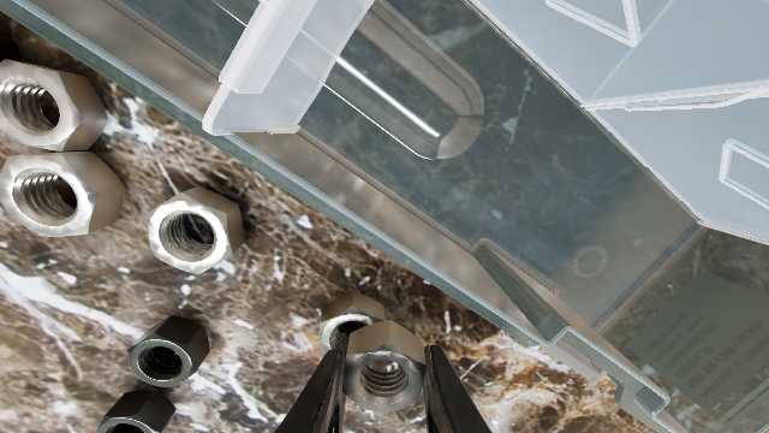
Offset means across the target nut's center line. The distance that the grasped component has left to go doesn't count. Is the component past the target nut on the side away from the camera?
No
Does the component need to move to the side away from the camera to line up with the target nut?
Yes
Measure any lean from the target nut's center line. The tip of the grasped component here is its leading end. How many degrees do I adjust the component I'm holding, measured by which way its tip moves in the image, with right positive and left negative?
-6°
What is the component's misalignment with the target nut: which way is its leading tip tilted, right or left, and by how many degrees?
Right, 6 degrees
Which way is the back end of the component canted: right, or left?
It's canted left.
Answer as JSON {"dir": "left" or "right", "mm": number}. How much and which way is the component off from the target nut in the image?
{"dir": "right", "mm": 11}
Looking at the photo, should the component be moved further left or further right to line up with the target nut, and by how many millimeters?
Further left, 11 mm
